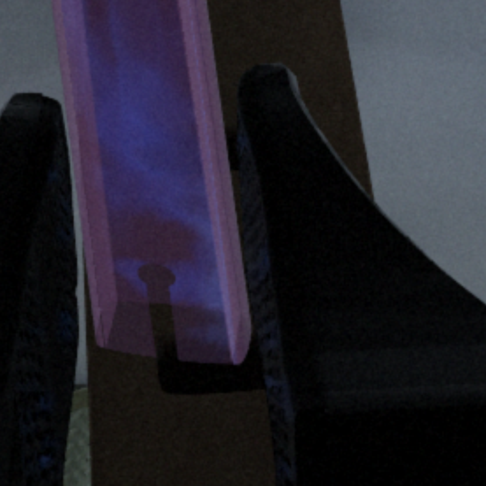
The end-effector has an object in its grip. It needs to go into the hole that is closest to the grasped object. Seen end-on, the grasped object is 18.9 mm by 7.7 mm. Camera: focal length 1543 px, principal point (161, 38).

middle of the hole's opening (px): (236, 356)
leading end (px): (173, 331)
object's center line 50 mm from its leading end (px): (136, 53)
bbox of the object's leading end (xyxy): [96, 301, 251, 364]
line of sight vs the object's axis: 33 deg
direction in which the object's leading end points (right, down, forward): [0.08, 0.69, 0.72]
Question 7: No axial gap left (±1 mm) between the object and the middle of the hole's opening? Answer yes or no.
no
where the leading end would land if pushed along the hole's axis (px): (181, 387)
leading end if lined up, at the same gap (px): (231, 299)
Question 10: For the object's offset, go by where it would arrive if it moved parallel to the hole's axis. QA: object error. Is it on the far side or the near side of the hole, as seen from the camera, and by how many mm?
Near side, 3.4 mm
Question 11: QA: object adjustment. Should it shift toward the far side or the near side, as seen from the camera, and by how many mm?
Far side, 3.4 mm
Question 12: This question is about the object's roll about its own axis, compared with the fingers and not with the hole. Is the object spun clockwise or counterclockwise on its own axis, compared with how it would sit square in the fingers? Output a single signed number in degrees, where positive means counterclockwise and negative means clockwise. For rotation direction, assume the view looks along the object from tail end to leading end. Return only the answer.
-13
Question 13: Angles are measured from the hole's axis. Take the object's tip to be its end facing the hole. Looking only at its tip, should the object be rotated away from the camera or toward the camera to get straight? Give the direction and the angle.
Away from the camera, 6°
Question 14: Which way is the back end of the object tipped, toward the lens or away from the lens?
Away from the lens
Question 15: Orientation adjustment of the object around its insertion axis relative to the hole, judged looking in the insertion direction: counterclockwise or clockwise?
counterclockwise
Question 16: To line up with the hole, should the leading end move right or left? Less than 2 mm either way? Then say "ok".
right
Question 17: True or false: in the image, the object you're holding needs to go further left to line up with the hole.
False
